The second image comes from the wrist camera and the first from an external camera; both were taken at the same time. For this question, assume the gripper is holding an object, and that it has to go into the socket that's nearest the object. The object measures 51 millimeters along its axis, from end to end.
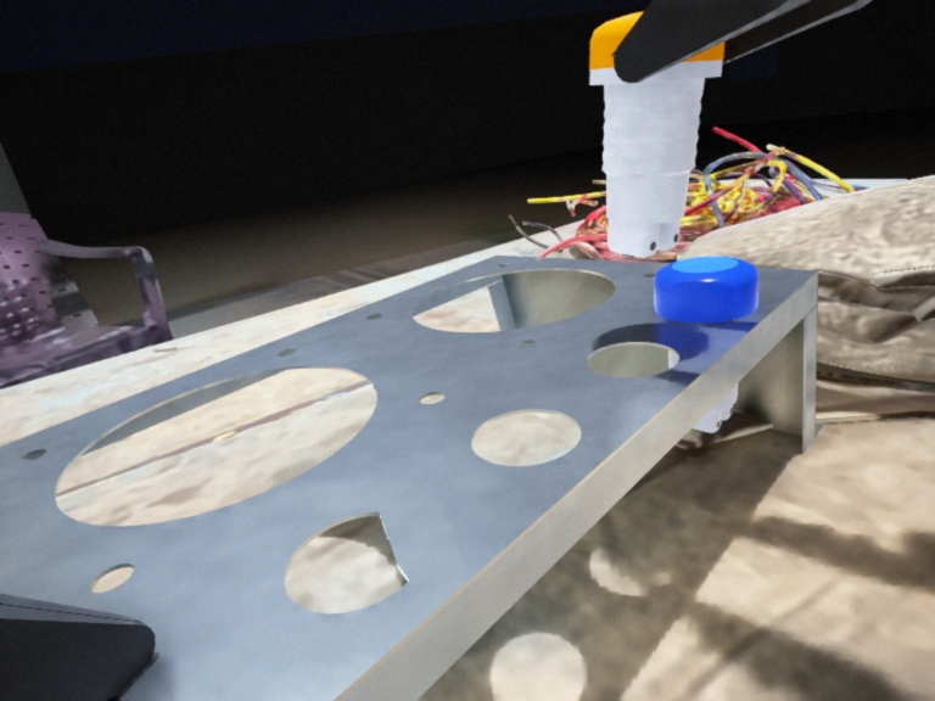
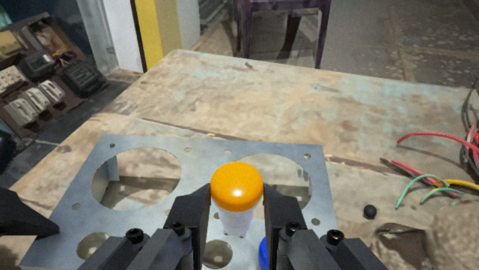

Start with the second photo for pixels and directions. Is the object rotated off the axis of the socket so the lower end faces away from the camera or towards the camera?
away
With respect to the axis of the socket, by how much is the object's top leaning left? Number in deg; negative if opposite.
0
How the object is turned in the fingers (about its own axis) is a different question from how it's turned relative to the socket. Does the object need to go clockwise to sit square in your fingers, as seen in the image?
No
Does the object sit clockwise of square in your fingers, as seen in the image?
Yes
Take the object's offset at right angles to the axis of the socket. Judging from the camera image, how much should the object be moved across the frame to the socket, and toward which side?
13 mm toward the left
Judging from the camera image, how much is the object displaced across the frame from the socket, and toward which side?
13 mm toward the right
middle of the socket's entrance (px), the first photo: [631, 358]
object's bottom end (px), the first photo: [642, 251]
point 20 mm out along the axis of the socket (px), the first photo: [627, 278]
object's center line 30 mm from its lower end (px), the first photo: [650, 119]
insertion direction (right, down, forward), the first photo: [0.15, 0.92, 0.36]
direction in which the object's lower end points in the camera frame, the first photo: [0.06, 0.91, 0.41]
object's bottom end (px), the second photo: [235, 229]
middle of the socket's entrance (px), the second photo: [216, 253]
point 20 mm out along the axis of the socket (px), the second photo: [214, 235]
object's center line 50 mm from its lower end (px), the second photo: [236, 178]
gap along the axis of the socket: 23 mm
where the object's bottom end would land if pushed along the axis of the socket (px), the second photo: [235, 251]
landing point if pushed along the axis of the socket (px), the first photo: [646, 339]
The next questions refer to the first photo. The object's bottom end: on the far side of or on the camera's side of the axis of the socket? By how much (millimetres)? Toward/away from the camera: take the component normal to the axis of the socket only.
far side, 12 mm
